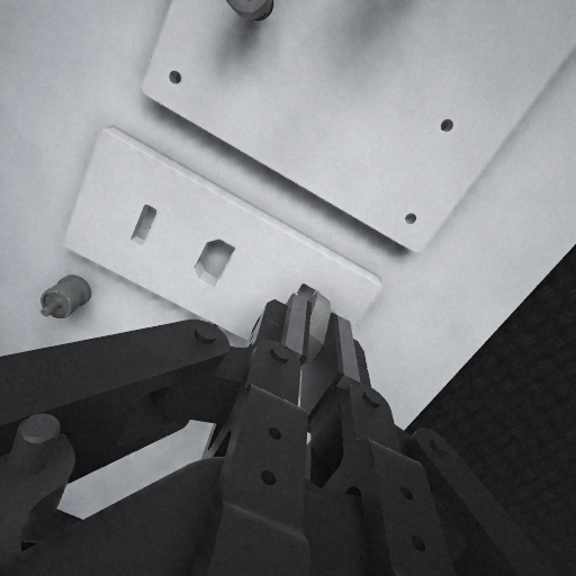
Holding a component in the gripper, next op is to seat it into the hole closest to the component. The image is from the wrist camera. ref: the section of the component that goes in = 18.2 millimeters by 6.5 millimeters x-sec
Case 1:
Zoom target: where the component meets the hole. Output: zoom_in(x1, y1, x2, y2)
zoom_in(230, 240, 350, 360)
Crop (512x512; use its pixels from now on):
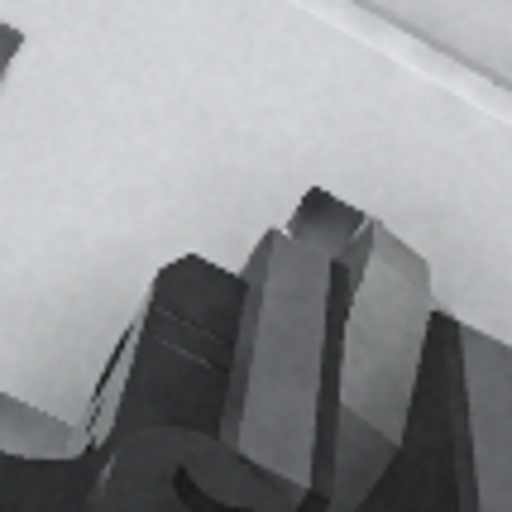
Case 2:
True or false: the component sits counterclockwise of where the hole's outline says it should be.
False.
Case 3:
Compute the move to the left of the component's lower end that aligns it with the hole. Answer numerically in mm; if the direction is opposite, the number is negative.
3.7
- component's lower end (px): (333, 310)
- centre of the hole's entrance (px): (294, 289)
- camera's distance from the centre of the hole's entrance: 15.9 cm
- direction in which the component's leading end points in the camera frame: [0.07, -0.40, 0.92]
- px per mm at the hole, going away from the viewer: 9.8
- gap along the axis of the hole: 3.9 mm
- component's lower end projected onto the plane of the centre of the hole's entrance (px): (334, 290)
